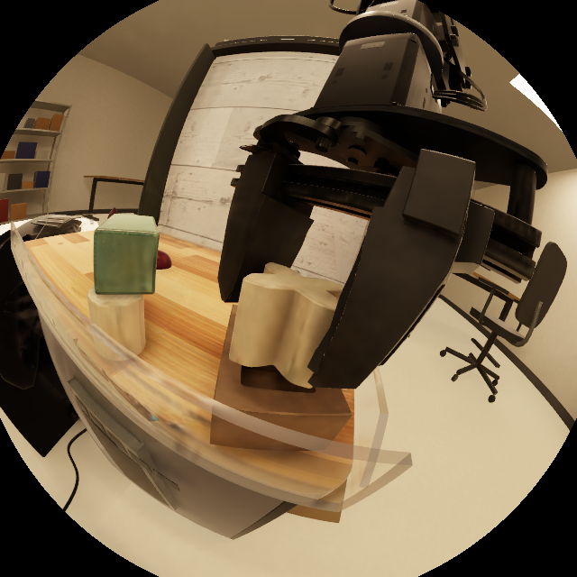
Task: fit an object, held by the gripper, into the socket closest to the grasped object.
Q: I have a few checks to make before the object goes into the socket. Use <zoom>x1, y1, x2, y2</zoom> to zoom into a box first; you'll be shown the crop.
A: <zoom>190, 250, 380, 440</zoom>
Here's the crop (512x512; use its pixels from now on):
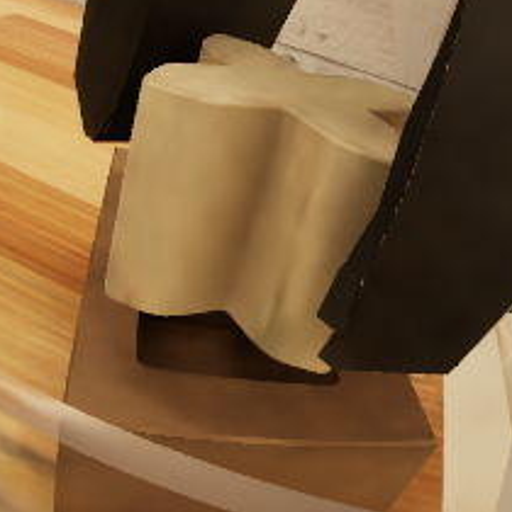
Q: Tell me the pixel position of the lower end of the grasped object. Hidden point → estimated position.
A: (239, 277)
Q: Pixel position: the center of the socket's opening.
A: (234, 312)
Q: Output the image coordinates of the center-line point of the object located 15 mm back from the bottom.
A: (274, 168)
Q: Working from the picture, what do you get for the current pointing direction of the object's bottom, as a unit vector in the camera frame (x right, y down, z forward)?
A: [-0.26, 0.91, 0.33]
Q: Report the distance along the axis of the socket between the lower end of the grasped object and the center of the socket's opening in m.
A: 0.011 m
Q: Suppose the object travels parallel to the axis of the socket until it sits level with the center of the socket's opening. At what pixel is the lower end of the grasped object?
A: (219, 340)
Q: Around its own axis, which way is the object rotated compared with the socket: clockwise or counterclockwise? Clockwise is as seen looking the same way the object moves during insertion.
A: clockwise
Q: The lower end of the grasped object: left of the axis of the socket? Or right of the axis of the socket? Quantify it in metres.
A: 0.001 m left
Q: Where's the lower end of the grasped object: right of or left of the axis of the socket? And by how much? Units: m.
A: 0.001 m left
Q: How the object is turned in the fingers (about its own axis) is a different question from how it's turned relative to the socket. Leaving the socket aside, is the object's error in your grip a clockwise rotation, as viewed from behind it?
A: No
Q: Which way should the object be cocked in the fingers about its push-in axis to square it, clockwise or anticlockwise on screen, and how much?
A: clockwise, 33.3°
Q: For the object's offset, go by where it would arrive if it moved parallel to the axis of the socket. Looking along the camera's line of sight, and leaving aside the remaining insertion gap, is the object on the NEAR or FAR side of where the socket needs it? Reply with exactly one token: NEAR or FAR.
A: NEAR
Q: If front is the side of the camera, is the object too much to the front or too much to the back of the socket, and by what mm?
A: Too much to the front, 6 mm.
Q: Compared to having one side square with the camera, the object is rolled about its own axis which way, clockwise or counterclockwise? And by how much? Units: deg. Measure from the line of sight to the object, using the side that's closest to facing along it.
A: 3.8 degrees clockwise
